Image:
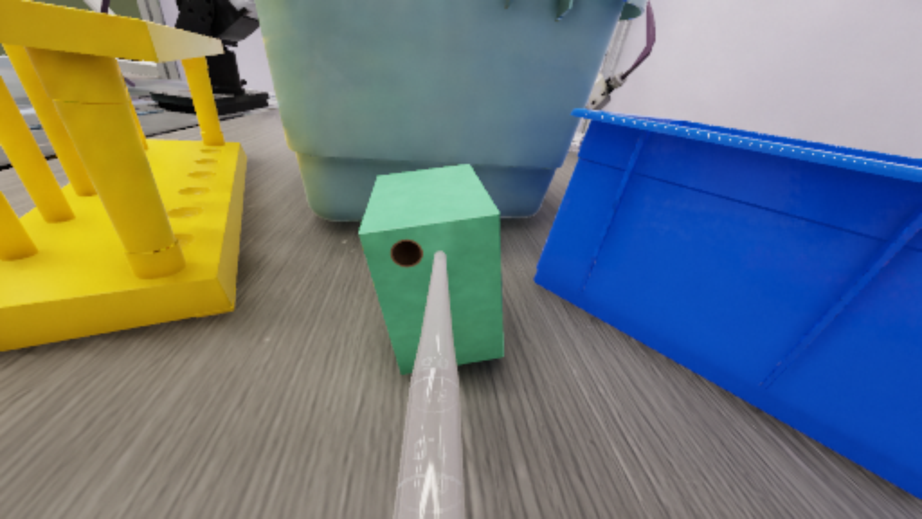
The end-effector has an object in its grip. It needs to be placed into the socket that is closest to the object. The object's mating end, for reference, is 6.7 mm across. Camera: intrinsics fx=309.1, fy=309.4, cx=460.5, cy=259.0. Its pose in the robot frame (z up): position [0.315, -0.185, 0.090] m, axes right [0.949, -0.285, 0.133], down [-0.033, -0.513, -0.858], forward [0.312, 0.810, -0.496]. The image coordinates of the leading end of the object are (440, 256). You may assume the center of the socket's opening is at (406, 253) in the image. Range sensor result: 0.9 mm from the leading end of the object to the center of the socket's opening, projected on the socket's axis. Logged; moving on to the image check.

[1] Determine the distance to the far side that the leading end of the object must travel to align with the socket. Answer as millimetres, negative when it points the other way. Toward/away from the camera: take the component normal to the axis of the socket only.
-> -0.8
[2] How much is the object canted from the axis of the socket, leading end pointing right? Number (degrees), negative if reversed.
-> 5
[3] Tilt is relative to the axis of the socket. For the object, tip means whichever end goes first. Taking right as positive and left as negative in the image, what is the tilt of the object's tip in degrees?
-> 5°
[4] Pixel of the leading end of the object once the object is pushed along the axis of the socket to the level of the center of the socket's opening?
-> (439, 254)
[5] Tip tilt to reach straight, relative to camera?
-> 4° toward the camera.
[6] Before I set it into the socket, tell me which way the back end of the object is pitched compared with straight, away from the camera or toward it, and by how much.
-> Toward the camera by 4°
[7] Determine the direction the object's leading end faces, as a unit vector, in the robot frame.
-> [0.25, 0.97, -0.05]
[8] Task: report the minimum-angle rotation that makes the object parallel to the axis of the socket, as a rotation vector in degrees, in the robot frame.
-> [3, 0, 6]
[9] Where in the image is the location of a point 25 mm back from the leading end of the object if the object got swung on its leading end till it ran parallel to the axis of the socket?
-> (449, 319)
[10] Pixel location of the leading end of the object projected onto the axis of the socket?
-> (406, 255)
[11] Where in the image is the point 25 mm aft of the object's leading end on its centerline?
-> (437, 313)
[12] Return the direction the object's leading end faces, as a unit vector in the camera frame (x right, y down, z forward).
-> [-0.04, -0.46, 0.89]
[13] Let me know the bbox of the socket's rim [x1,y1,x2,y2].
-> [392, 241, 421, 265]
